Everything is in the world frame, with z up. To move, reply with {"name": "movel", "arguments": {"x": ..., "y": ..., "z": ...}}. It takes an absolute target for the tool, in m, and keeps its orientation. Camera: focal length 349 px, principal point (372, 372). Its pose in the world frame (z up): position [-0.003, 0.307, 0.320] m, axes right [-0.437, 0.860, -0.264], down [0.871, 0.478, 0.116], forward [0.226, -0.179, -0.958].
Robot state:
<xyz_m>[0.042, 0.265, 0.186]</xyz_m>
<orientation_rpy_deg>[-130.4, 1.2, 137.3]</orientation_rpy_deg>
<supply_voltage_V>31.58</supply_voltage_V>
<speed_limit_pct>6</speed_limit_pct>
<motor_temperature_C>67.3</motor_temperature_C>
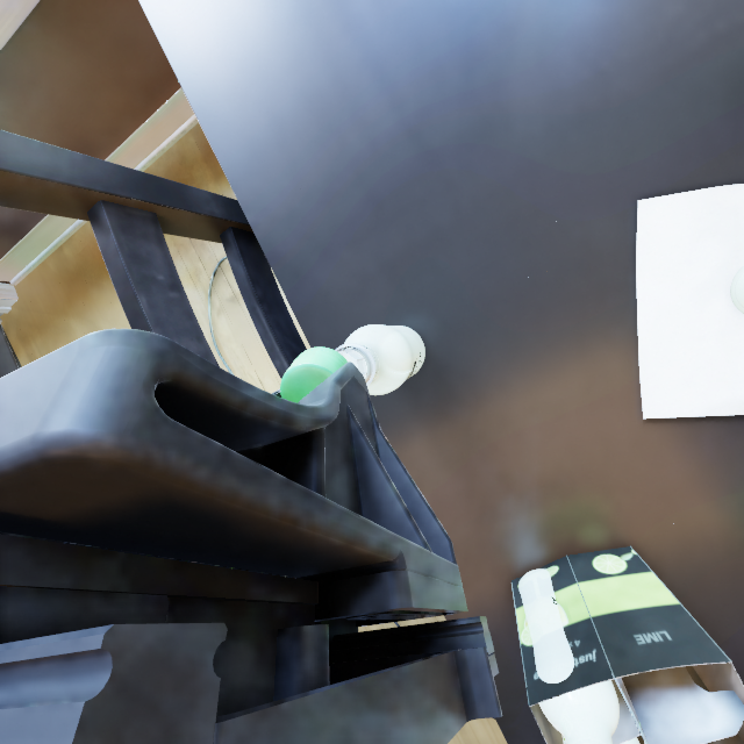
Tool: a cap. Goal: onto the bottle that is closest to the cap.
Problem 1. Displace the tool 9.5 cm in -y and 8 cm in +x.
{"name": "movel", "arguments": {"x": 0.122, "y": 0.170, "z": 0.186}}
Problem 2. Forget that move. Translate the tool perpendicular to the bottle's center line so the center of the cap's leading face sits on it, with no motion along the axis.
{"name": "movel", "arguments": {"x": 0.044, "y": 0.264, "z": 0.186}}
